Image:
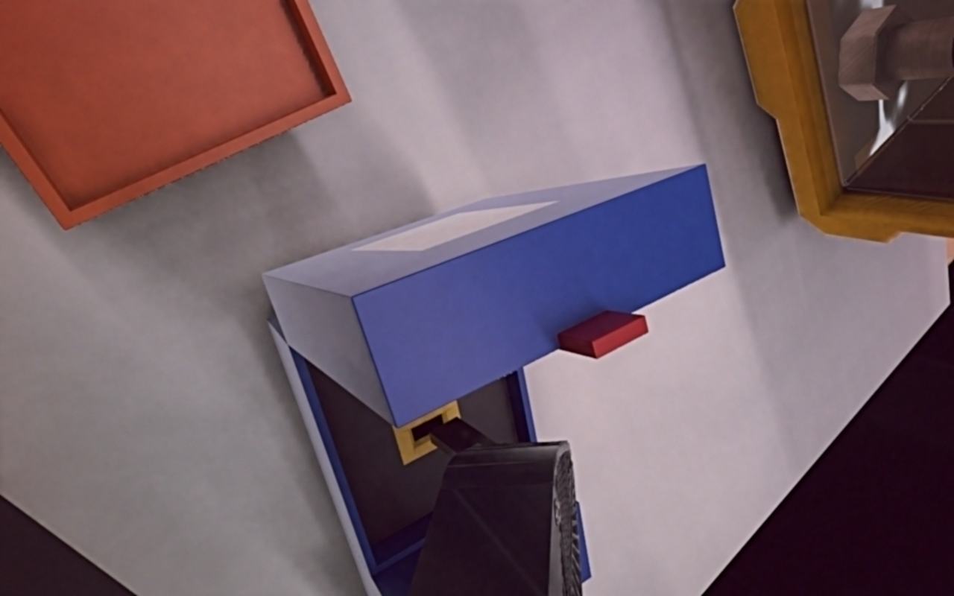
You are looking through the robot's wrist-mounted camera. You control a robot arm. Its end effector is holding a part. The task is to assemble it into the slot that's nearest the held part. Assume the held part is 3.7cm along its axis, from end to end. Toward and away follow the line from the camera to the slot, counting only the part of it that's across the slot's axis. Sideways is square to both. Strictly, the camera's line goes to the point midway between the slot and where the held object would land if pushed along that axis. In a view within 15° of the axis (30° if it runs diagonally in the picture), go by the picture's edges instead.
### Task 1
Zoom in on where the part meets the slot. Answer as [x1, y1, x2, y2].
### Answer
[380, 360, 500, 480]
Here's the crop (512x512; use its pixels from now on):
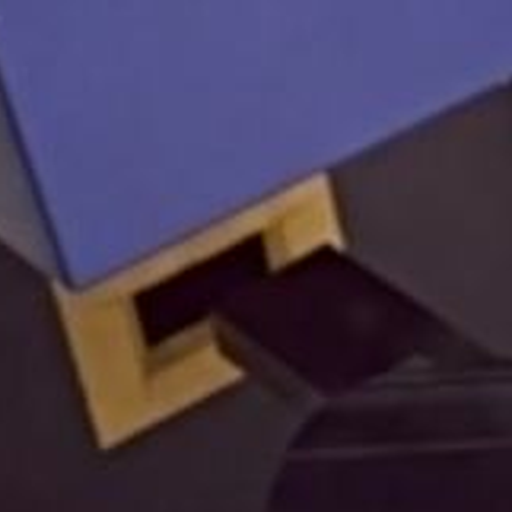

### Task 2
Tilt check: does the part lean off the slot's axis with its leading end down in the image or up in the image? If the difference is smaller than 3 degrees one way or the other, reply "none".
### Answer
down

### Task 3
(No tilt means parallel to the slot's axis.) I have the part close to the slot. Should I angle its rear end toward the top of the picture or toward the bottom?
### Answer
Bottom

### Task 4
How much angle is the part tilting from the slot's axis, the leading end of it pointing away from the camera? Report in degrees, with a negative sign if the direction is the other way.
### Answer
-2.0

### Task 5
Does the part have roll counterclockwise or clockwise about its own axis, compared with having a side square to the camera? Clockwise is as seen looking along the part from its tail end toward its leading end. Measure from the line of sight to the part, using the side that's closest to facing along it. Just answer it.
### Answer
clockwise

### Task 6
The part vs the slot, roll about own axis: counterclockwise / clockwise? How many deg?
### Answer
clockwise, 1.3 degrees

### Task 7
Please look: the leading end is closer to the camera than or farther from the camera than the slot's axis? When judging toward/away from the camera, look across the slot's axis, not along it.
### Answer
closer
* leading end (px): [273, 297]
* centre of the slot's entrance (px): [212, 297]
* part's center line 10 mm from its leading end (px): [344, 346]
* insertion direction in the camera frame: [-0.51, -0.23, 0.83]
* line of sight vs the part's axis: 40.6 degrees
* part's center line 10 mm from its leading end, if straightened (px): [334, 353]
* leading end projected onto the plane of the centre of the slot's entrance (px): [173, 206]
